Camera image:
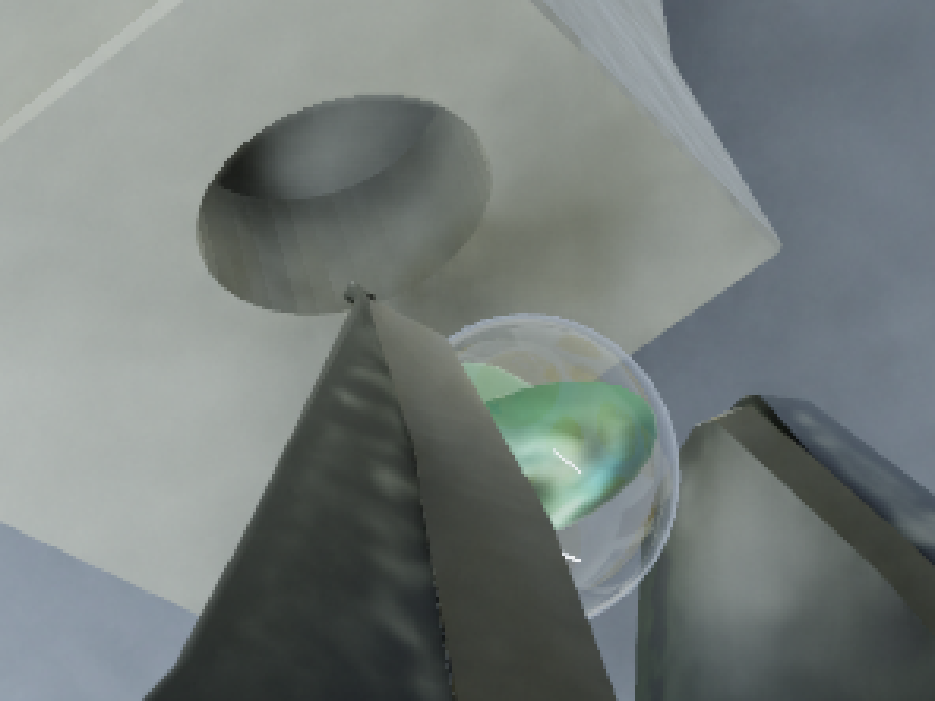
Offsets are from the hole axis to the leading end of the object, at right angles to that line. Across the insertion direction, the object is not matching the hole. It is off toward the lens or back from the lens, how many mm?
Back from the lens, 7.9 mm.
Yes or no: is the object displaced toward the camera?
No
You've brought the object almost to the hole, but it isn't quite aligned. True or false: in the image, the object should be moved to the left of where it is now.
True
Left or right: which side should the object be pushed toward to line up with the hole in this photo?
left
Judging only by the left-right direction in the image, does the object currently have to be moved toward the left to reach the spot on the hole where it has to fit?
Yes
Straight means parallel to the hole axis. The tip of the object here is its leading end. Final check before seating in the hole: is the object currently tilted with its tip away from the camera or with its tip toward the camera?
It is tilted with its tip 3° toward the camera.
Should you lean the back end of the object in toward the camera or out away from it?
toward
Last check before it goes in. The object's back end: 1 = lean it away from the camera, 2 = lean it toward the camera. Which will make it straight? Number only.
2
